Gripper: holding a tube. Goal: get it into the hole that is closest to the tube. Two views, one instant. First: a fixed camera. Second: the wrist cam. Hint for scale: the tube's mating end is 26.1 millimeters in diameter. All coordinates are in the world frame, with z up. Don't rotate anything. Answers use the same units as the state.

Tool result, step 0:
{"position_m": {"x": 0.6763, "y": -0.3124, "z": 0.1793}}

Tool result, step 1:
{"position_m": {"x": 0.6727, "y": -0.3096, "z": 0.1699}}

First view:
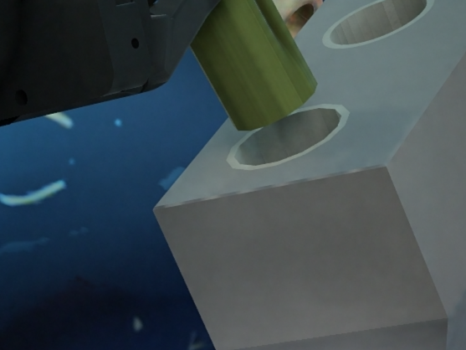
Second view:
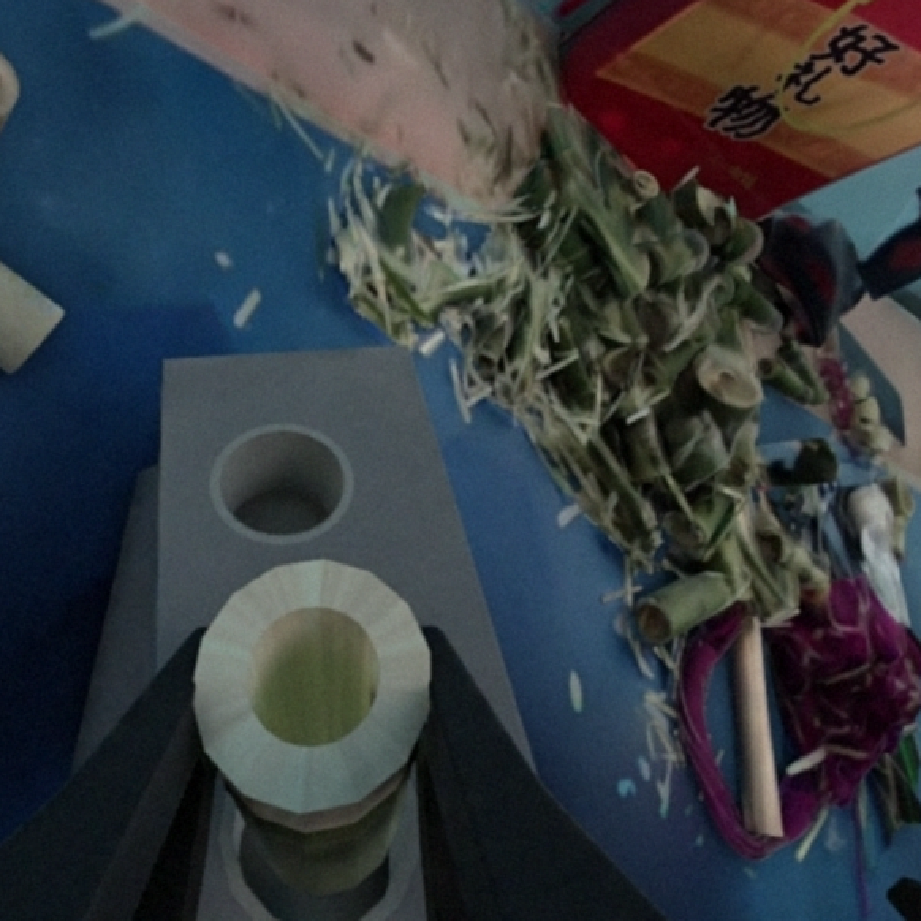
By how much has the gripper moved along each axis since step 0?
{"x": -0.0036, "y": 0.0028, "z": -0.0094}

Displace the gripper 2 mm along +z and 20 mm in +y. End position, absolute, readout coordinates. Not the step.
{"x": 0.6727, "y": -0.2896, "z": 0.1719}
